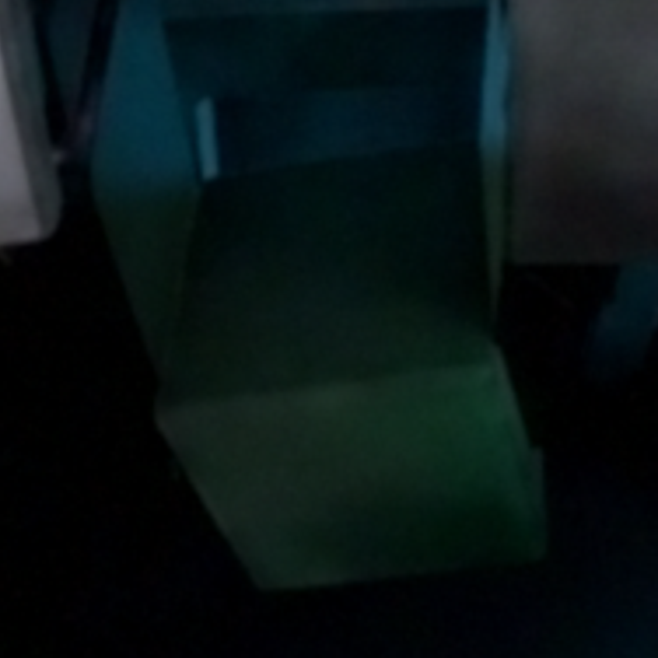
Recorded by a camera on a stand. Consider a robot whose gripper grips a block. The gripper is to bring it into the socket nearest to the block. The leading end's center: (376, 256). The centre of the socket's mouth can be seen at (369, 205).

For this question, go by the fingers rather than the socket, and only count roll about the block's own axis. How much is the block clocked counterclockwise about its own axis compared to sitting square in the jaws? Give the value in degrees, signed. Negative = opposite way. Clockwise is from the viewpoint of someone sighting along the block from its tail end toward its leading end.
12.0

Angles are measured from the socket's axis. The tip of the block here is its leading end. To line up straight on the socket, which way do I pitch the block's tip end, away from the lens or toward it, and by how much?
Toward the lens, 6.5°

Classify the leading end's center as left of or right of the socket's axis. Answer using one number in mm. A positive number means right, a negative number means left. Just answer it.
0.2

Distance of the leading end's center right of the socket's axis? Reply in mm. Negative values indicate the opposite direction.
0.2

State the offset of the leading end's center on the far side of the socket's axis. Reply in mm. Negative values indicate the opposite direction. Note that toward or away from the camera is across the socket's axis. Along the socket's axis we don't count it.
1.7

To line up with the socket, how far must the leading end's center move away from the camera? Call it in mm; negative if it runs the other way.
-1.7

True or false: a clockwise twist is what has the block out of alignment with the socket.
False

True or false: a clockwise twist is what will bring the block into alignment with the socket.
True
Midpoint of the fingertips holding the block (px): (340, 385)
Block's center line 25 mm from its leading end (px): (361, 493)
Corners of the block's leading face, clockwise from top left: (196, 172), (497, 127), (539, 333), (280, 366)
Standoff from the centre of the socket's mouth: 4.5 mm
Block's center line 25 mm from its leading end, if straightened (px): (404, 509)
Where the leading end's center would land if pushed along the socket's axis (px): (373, 217)
